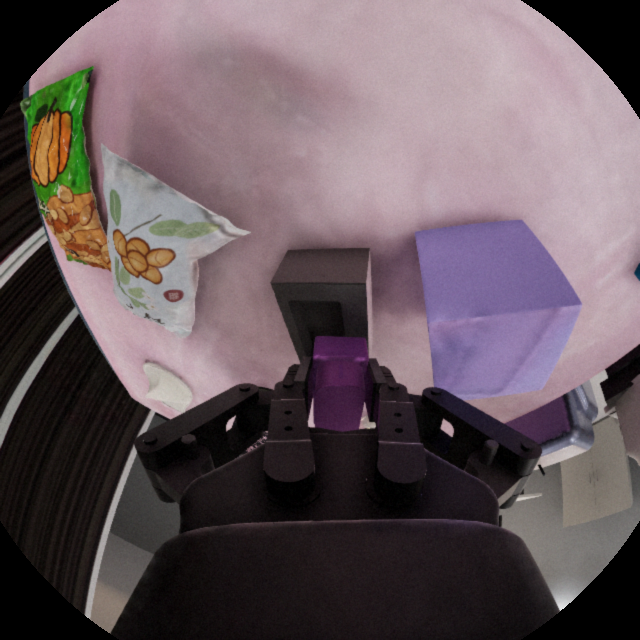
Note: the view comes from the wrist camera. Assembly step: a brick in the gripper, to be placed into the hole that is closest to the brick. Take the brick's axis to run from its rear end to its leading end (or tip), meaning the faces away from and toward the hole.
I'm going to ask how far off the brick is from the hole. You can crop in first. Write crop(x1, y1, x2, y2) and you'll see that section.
crop(250, 250, 460, 460)
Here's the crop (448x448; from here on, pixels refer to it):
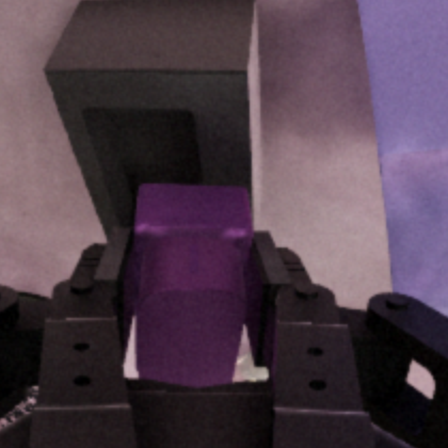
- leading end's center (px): (187, 268)
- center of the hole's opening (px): (153, 185)
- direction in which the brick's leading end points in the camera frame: [0.05, -0.52, 0.85]
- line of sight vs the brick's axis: 43.6°
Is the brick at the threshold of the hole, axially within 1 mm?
no
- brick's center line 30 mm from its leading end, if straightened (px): (169, 358)
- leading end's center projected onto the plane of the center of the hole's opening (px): (196, 222)
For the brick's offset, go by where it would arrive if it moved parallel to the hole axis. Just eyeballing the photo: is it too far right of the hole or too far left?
It's too far right.
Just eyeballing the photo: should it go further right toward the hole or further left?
It should go further left.
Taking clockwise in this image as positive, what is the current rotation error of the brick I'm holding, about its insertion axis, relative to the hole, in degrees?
+7.7°
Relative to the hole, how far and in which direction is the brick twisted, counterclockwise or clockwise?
It's twisted 7.7° clockwise.
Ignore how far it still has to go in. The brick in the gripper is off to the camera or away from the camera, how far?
Away from the camera, 14.3 mm.
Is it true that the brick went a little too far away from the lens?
Yes
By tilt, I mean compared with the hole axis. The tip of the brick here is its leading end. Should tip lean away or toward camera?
toward
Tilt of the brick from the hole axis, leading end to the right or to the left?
left
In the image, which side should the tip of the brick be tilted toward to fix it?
Right
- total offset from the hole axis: 21.2 mm
